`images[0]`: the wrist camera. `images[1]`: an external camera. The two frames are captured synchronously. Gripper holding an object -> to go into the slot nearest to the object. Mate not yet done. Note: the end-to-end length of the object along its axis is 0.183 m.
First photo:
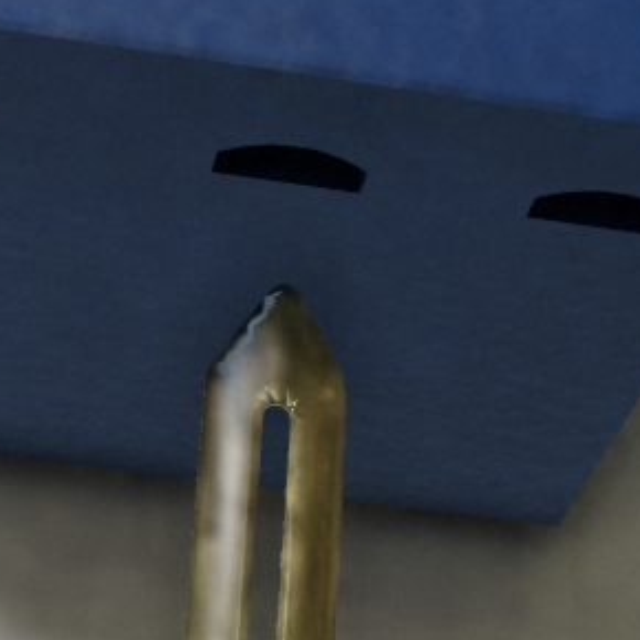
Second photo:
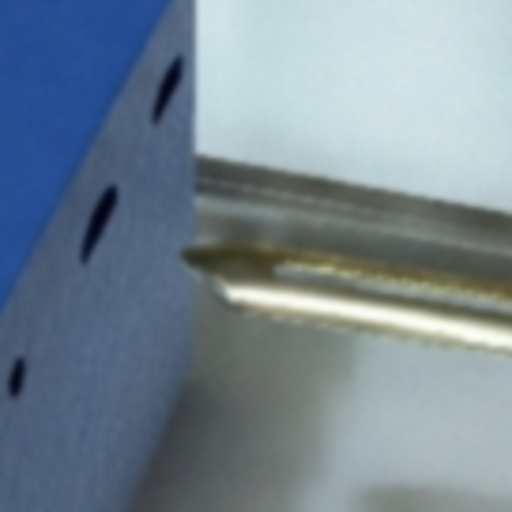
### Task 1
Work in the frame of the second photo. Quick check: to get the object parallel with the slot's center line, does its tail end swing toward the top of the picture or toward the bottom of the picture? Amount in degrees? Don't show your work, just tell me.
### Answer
0.4° down

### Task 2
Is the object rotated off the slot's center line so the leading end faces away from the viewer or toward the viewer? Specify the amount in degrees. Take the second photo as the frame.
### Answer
0.3° away

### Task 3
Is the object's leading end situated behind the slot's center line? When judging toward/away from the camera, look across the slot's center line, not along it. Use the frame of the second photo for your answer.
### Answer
yes

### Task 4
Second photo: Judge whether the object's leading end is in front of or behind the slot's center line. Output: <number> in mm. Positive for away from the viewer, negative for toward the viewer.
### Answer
2.3
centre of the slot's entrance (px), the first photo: [291, 165]
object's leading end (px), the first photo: [286, 286]
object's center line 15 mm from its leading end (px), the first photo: [271, 483]
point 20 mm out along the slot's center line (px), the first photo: [270, 426]
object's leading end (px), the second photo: [179, 254]
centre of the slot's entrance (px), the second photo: [98, 219]
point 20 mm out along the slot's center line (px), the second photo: [303, 262]
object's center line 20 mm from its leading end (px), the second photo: [382, 294]
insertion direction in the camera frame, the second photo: [-0.98, -0.20, 0.02]
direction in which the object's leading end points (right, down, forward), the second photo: [-0.98, -0.20, 0.03]
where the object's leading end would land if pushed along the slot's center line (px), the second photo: [101, 237]
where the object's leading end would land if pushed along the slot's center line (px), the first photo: [293, 189]
